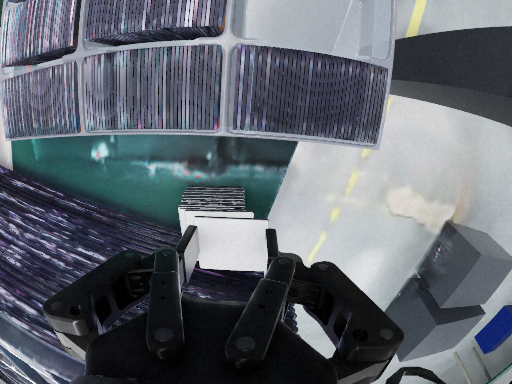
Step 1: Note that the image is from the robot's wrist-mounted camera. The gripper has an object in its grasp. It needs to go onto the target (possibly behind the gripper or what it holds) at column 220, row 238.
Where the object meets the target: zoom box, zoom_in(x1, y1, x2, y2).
zoom_in(160, 150, 340, 330)
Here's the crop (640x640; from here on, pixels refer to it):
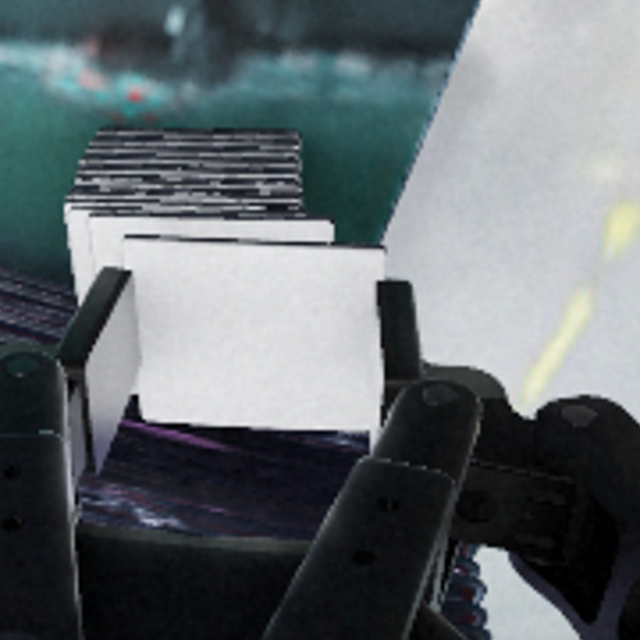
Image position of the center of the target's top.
(214, 315)
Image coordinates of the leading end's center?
(254, 337)
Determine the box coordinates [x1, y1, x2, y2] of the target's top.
[84, 214, 336, 402]
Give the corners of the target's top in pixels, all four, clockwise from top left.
(84, 214), (336, 219), (332, 402), (112, 394)
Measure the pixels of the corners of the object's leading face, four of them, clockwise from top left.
(121, 232), (387, 243), (372, 424), (143, 413)
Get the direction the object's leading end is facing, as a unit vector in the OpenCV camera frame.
[0.00, -0.45, 0.89]
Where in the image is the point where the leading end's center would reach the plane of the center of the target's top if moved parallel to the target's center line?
(258, 310)
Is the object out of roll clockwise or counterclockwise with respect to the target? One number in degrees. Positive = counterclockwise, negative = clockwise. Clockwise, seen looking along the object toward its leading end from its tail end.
-1
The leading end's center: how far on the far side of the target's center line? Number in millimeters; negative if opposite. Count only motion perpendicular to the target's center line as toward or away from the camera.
-3.0
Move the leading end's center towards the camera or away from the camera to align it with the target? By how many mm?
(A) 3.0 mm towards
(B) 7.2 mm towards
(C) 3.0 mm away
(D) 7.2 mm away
C
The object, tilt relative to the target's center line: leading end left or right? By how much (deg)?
Right, 1°
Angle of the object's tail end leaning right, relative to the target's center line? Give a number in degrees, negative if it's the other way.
-1
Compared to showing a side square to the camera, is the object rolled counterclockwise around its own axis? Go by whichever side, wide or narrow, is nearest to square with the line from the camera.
Yes
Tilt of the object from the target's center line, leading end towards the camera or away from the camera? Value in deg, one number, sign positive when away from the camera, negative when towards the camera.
-2
